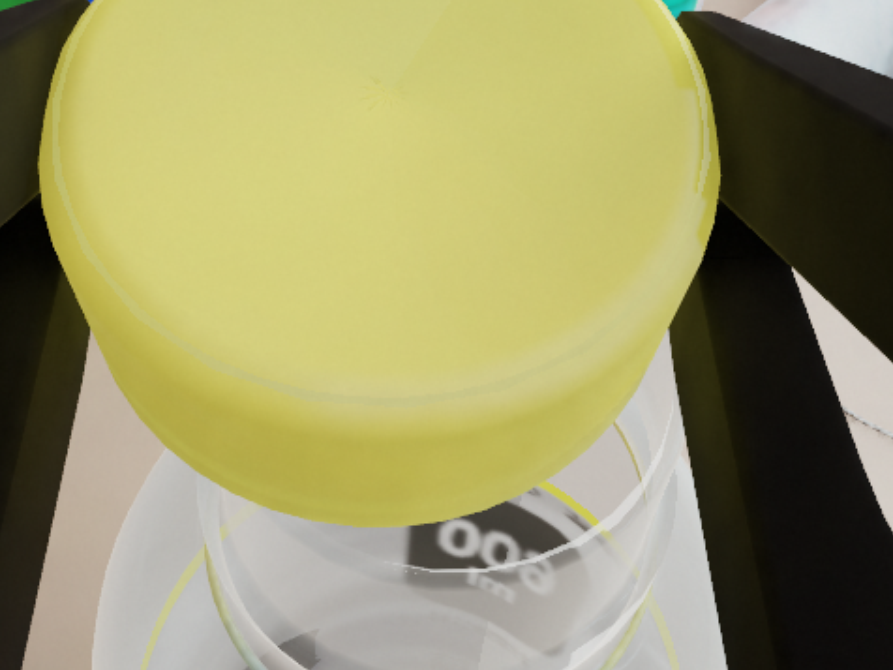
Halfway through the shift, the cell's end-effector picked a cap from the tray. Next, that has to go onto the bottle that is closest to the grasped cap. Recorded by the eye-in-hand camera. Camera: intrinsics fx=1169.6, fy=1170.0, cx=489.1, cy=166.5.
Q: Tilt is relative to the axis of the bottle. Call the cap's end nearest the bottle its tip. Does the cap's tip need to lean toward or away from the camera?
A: It needs to lean toward the camera.
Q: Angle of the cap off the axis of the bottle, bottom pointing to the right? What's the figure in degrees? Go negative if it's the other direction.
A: -1
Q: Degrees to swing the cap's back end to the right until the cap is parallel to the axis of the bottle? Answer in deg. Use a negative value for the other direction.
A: -1
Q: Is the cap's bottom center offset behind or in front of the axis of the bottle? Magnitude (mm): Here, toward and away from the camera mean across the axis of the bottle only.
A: Behind, 4.0 mm
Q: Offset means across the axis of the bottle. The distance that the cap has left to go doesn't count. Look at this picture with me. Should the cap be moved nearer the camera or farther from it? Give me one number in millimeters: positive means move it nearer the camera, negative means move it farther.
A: +4.0 mm
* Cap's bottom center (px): (385, 244)
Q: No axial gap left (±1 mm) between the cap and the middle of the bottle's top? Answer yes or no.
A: No
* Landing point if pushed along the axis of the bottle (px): (385, 301)
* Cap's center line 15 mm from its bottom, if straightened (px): (386, 101)
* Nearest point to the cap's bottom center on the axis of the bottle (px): (457, 292)
